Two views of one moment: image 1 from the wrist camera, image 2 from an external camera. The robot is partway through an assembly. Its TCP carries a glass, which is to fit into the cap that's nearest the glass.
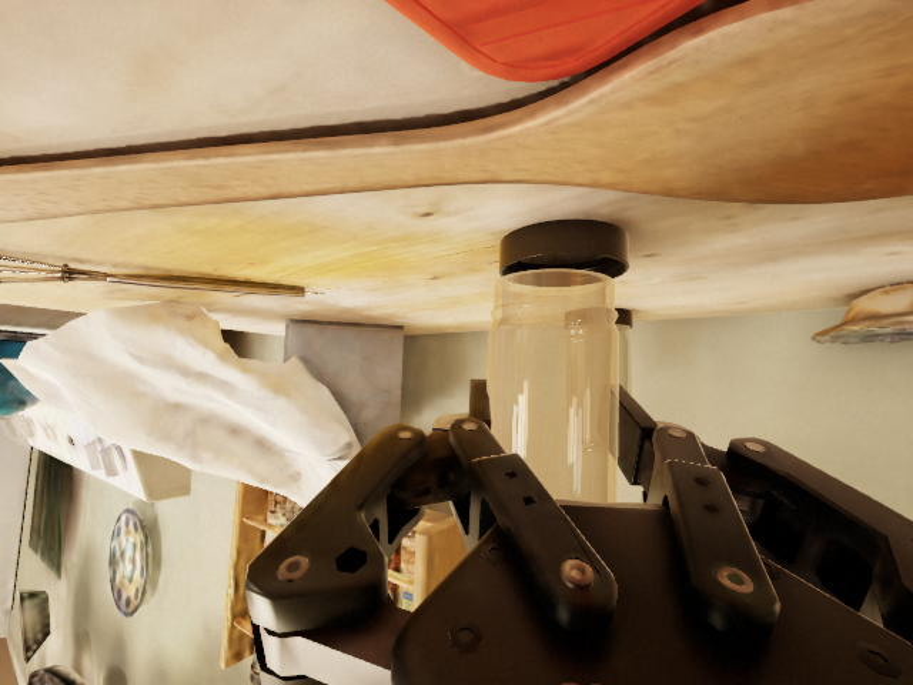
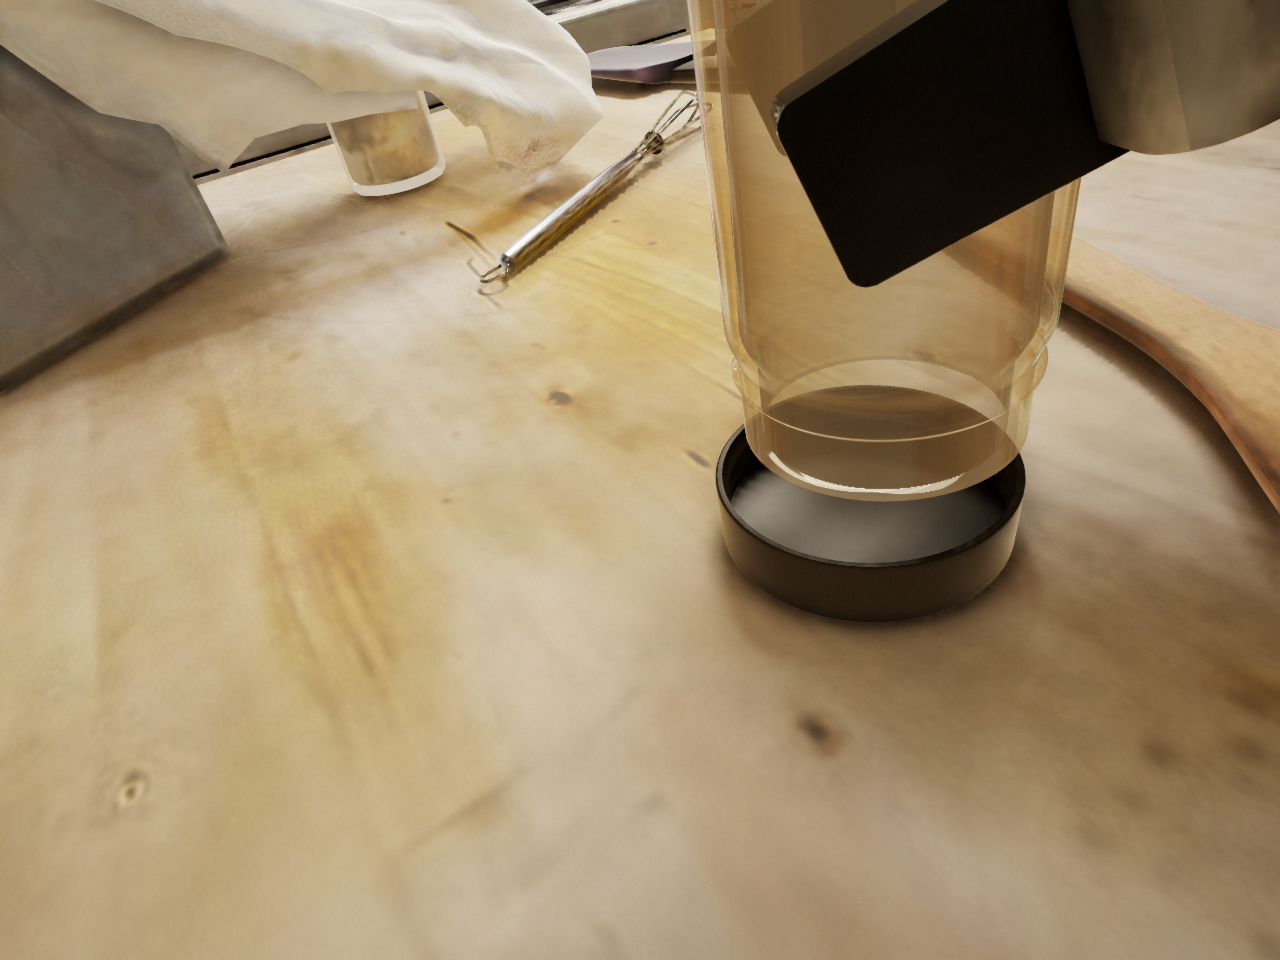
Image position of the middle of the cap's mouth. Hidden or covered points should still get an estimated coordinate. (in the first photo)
[561, 272]

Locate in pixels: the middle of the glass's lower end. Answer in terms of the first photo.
[552, 284]

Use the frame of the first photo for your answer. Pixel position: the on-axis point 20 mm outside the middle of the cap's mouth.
[561, 322]

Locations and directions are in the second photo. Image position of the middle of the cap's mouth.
[862, 463]

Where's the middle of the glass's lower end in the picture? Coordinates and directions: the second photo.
[879, 417]

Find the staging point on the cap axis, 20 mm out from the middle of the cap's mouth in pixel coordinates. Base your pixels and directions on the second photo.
[863, 359]

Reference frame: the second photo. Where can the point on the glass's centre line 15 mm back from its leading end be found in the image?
[881, 336]

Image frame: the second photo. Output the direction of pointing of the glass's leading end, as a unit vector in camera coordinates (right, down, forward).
[0.17, 0.79, 0.59]

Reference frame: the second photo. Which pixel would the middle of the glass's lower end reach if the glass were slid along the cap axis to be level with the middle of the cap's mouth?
[878, 445]

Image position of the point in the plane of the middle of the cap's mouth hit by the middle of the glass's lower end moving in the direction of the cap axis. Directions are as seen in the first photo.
[552, 269]

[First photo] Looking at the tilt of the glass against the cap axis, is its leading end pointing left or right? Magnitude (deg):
1° right

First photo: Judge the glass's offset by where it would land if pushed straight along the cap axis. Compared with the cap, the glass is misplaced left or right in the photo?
Left

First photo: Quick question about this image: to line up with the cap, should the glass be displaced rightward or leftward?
It should be displaced rightward.

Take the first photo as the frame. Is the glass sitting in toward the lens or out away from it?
in

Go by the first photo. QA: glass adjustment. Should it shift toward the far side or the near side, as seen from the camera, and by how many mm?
Far side, 4.5 mm

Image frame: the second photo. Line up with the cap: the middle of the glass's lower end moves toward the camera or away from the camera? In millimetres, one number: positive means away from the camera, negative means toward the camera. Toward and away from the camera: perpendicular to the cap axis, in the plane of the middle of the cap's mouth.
-5.0
